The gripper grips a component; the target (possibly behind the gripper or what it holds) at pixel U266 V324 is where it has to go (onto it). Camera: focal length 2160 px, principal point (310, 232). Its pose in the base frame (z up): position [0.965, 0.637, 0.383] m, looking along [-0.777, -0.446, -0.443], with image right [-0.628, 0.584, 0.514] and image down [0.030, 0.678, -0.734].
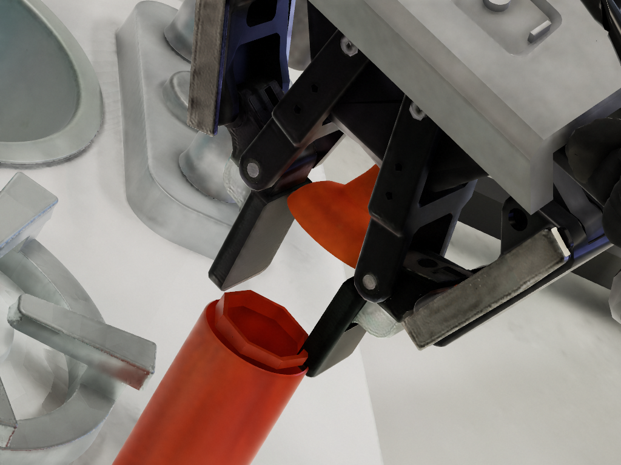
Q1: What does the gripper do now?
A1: Tilt the component's upper end 4 deg left and 9 deg closer to the camera, pivoting on its lower end. Move the component 17 mm closer to the camera. Then slide it straight on.
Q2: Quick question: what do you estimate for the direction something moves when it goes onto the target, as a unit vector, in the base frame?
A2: [0.00, 0.00, -1.00]
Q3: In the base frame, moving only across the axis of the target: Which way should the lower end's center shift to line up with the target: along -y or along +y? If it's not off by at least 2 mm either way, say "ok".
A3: +y
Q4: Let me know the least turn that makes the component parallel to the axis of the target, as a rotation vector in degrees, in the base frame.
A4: [0, 10, 0]
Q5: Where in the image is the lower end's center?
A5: (335, 236)
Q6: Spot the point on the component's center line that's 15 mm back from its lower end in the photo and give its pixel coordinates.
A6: (368, 197)
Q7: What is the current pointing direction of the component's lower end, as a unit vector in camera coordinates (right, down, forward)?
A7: [-0.61, 0.73, 0.30]
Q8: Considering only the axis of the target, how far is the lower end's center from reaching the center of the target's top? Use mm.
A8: 27 mm
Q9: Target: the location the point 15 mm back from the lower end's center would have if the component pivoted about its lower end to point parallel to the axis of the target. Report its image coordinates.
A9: (363, 197)
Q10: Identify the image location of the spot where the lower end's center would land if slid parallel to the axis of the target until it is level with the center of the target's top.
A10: (287, 304)
